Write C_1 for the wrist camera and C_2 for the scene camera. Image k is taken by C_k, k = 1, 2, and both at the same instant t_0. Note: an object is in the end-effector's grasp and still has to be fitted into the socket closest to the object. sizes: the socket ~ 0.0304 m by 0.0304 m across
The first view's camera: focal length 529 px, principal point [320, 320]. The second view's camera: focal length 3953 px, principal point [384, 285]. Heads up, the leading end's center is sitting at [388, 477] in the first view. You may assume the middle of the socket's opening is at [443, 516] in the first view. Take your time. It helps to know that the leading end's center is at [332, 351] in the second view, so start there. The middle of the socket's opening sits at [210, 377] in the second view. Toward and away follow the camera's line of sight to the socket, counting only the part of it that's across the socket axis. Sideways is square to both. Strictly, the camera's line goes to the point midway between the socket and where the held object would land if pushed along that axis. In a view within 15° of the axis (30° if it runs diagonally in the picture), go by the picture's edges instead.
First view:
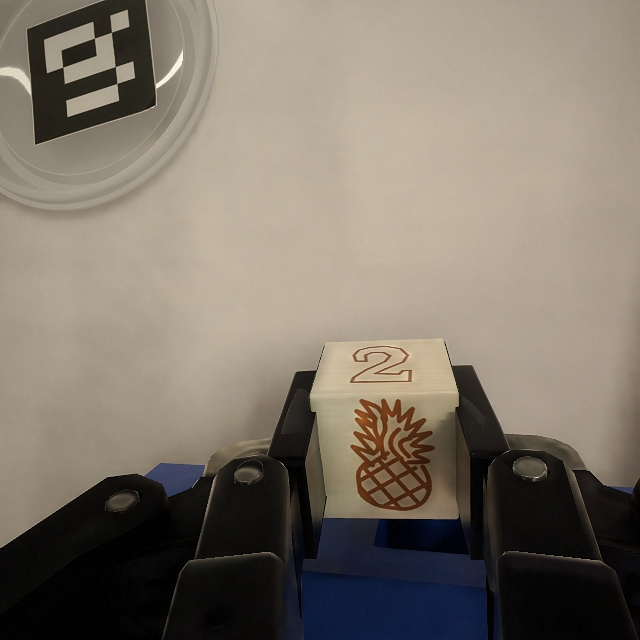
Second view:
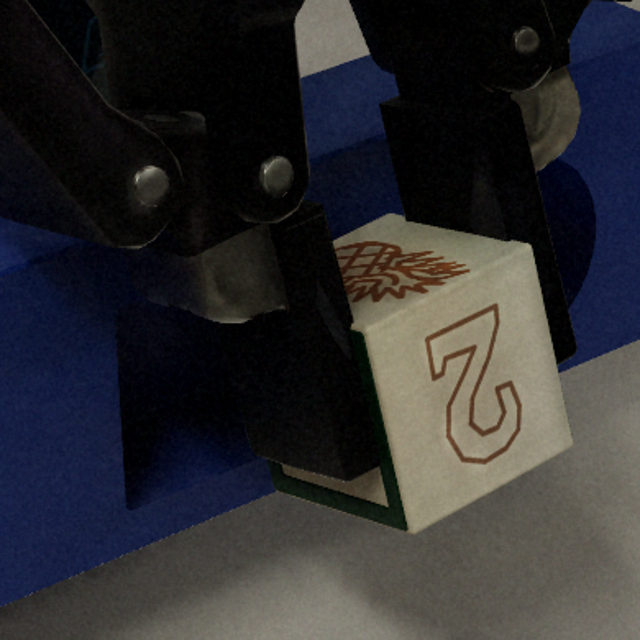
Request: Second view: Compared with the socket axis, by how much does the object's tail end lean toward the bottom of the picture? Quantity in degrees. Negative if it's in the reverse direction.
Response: -8
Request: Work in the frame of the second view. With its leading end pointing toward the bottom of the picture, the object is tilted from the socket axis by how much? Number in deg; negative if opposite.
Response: 8
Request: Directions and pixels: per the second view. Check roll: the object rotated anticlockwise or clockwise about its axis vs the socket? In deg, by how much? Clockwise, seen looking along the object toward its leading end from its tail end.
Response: 5° anticlockwise
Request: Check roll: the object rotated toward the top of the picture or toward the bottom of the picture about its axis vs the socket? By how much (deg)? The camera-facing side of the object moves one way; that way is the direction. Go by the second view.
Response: 5° down
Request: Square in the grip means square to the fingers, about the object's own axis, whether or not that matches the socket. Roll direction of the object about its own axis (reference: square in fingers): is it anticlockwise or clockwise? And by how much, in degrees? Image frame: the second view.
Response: 1° clockwise
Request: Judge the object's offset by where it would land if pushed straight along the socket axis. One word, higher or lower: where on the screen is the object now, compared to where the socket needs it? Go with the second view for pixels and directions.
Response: higher
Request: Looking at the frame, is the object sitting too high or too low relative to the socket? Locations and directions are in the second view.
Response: Too high
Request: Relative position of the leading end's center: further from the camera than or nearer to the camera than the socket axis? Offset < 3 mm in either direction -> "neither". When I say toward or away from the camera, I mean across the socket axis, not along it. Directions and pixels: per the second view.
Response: further
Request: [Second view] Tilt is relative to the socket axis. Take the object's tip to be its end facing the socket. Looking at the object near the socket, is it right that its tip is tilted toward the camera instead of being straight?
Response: No
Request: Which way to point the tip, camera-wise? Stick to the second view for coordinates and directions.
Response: Toward the camera.
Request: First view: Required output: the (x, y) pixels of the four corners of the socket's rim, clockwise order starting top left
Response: [386, 484], [502, 491], [519, 558], [372, 546]
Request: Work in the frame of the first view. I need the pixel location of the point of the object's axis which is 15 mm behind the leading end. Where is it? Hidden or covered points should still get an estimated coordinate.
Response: [385, 421]
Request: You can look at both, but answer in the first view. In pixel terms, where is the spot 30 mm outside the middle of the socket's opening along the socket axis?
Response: [441, 396]
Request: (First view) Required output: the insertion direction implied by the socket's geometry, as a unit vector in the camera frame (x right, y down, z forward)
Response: [0.05, 0.99, 0.14]
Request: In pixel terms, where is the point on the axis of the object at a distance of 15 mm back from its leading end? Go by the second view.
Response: [402, 370]
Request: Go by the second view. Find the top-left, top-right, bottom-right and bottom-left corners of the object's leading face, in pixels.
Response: [223, 293], [391, 210], [435, 406], [272, 493]
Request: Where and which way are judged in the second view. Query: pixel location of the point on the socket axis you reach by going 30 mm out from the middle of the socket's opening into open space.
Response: [352, 454]
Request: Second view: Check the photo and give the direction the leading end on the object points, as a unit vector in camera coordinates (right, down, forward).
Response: [-0.63, -0.15, 0.76]
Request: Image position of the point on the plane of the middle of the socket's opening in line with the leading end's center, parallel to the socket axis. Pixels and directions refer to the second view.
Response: [281, 325]
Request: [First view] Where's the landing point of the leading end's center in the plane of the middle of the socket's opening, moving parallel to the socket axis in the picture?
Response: [389, 520]
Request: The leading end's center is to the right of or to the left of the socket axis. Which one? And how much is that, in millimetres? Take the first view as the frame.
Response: 12.7 mm left
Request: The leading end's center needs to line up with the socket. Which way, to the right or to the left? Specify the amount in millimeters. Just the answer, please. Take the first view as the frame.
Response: 12.7 mm right
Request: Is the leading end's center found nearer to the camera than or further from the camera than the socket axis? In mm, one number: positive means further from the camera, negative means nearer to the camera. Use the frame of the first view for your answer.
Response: -3.0
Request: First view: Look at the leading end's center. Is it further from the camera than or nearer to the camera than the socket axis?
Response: nearer
